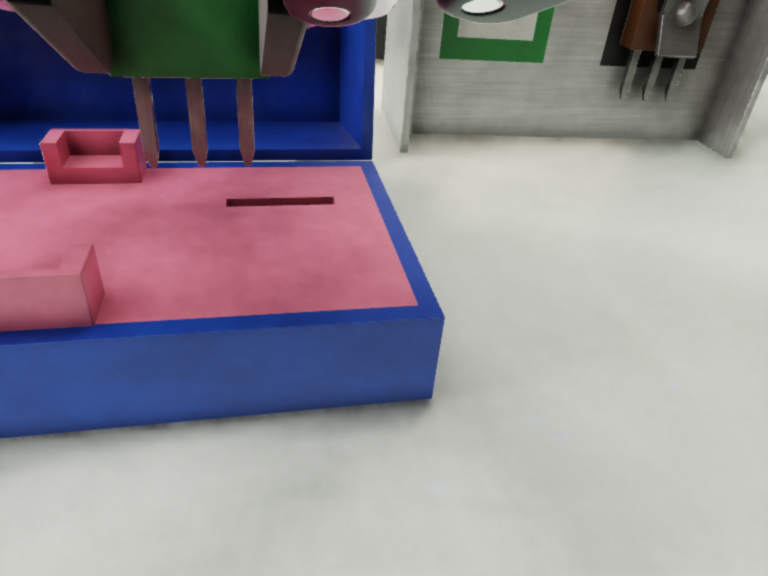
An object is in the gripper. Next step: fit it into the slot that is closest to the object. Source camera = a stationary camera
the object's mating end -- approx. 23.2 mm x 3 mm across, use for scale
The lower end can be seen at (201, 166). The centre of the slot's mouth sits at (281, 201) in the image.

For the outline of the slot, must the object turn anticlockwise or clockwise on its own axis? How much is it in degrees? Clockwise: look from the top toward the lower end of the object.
Clockwise, 3°
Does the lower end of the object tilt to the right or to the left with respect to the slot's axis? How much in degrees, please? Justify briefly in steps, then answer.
Lower end at (201, 166)
30 mm back along its center line: (187, 19)
If it were straight, that would be at (186, 19)
The difference has a component of 1.3 px to the right
At about 5.42 px/mm, that's 1.3 / 5.42 = 0.2 mm
Its top leans asin(0.2 / 30) = 0° that way
Answer: 0°
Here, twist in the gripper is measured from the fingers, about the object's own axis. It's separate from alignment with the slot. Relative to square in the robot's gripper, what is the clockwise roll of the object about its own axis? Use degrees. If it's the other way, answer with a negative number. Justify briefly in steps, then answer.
Across its lower end, its midline runs from (149, 167) to (251, 165)
Square in the fingers, that would run from (150, 166) to (252, 165)
So it's rolled about 2° anticlockwise
Answer: -2
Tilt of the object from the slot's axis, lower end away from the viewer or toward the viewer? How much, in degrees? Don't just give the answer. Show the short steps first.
If it were straight, the object would be seen about 68° from end-on
It's seen about 68° from end-on
Its top leans 68 - 68 = 0°
Answer: 0°
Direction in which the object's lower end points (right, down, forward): [-0.08, 0.83, 0.55]
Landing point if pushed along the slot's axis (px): (205, 199)
